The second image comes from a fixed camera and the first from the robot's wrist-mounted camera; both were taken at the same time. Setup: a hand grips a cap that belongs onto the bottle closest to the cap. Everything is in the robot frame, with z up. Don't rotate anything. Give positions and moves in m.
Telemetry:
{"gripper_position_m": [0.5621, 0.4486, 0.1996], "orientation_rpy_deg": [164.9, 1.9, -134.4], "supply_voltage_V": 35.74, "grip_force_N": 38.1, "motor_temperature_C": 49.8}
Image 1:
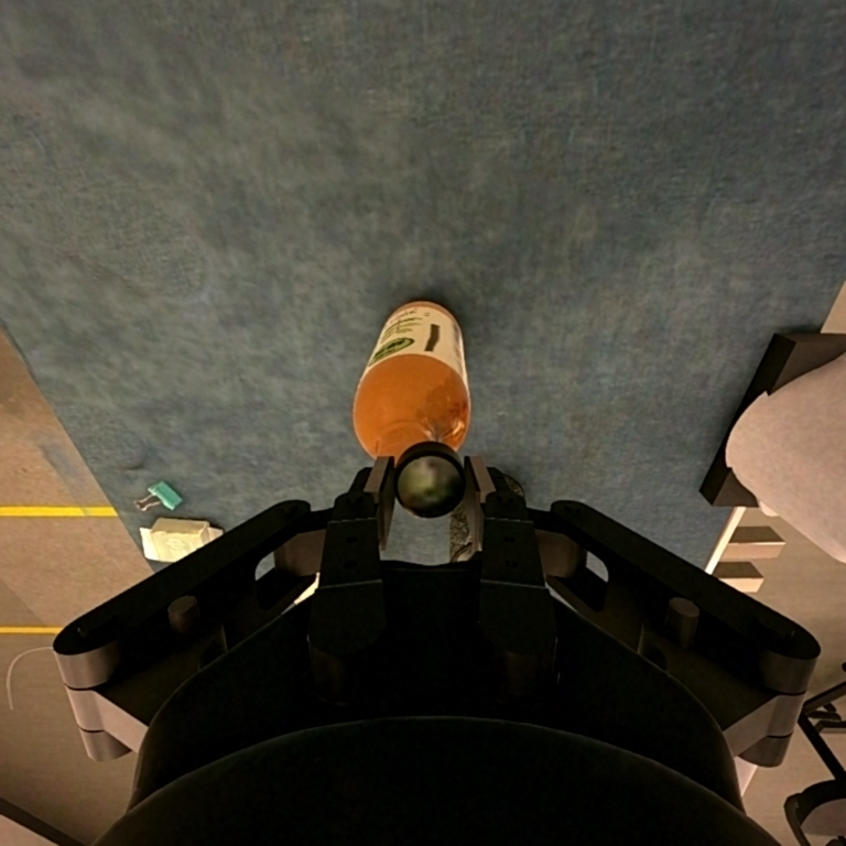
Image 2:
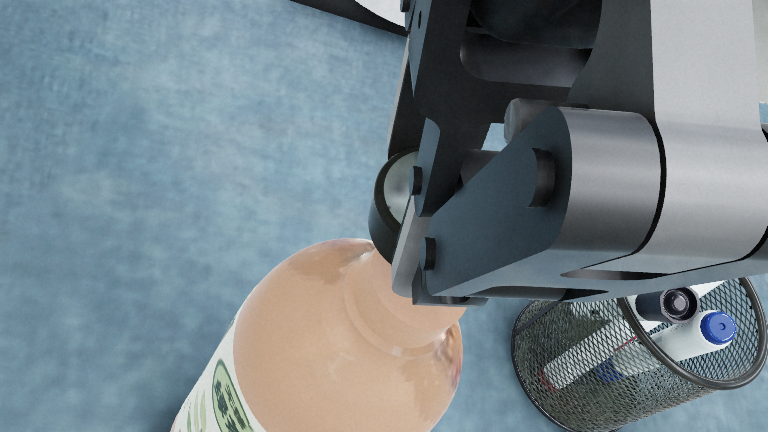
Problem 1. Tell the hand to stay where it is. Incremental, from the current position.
[0.0000, 0.0000, 0.0000]
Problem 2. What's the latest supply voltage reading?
35.74 V
